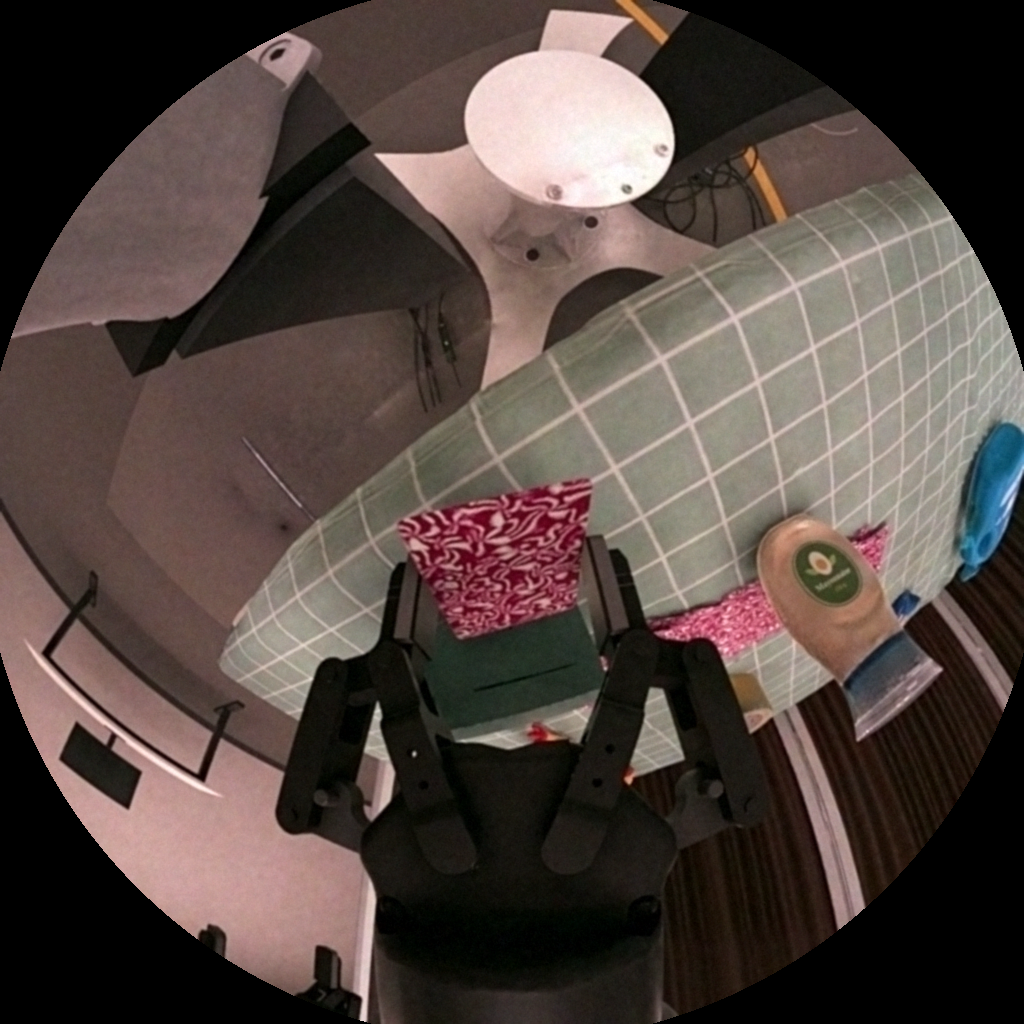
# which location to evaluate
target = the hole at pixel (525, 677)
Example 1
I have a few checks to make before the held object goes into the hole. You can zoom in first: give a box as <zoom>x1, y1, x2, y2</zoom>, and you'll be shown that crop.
<zoom>300, 380, 670, 750</zoom>
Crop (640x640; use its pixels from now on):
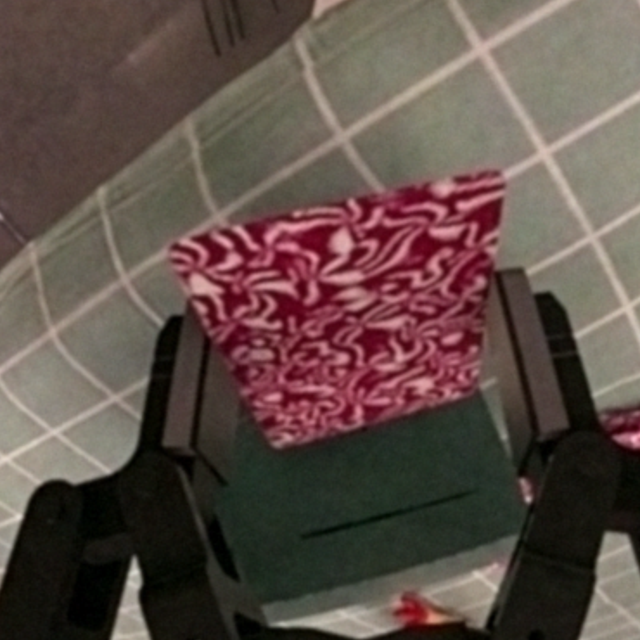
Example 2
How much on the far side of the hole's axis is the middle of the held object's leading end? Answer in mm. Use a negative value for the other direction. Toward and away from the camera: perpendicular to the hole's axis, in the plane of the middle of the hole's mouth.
16
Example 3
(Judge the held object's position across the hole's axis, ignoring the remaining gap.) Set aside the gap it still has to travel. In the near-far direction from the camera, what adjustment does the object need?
Move it nearer the camera.
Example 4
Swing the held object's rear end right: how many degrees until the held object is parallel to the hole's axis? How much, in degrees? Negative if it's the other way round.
1
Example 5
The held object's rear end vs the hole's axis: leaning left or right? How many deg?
left, 1°
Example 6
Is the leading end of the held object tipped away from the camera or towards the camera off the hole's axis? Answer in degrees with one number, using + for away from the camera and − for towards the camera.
1
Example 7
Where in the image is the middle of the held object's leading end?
[375, 422]
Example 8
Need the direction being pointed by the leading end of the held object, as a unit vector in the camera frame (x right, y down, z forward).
[0.08, 0.64, 0.76]
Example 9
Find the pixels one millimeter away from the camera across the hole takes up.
3.1
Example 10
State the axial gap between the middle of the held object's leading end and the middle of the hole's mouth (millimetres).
35 mm
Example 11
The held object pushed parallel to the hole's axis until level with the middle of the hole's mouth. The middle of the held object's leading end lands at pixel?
[382, 466]
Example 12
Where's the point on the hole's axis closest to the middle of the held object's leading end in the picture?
[385, 478]
